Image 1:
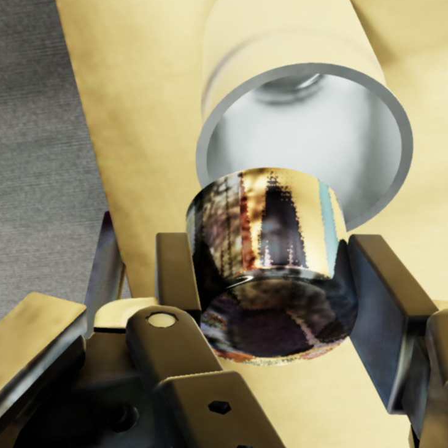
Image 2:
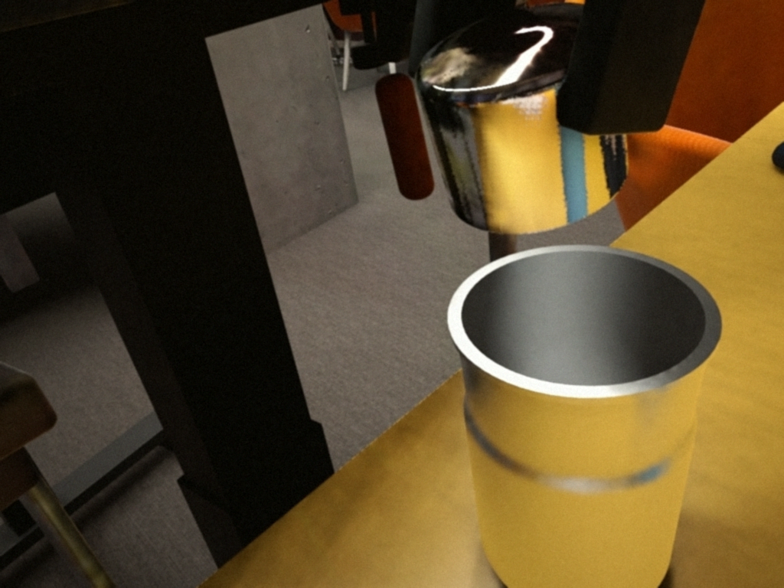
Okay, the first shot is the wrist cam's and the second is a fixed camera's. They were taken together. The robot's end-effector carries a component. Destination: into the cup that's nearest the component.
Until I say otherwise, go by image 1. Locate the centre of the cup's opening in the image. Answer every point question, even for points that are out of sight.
(301, 158)

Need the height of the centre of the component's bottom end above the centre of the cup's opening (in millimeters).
28.1

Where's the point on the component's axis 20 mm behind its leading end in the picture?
(268, 286)

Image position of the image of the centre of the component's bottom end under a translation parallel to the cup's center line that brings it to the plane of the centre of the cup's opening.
(256, 156)

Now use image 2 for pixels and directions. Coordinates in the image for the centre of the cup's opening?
(576, 311)

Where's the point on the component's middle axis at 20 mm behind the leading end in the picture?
(520, 94)

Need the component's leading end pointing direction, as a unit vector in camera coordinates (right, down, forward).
[0.29, 0.73, 0.62]

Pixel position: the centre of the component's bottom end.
(534, 181)

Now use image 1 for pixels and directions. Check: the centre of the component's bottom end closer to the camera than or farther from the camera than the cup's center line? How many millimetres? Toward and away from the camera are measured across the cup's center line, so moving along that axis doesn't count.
2.9 mm closer

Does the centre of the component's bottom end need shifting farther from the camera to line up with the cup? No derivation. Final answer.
Yes

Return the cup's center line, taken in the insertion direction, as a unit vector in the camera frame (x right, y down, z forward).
[0.07, -0.59, 0.80]

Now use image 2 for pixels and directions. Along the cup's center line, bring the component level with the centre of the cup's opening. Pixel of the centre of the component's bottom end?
(536, 290)

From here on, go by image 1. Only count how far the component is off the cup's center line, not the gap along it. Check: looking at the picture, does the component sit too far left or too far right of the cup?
Too far left

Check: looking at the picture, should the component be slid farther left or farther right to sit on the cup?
Farther right

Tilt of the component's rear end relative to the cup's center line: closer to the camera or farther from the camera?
Farther

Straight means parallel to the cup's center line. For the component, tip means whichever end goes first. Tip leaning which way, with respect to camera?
Toward the camera.

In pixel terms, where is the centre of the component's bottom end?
(262, 219)

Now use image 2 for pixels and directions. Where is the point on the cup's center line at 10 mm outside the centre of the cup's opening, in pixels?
(577, 273)

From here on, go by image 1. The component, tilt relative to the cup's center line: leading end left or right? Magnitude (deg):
1 deg right

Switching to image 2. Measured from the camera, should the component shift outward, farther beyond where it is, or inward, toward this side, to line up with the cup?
Inward

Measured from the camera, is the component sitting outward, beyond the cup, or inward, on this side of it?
Outward

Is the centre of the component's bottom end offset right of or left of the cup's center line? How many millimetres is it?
8.9 mm left

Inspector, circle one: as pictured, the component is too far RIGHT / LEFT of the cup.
Left

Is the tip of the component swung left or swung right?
It's swung right.
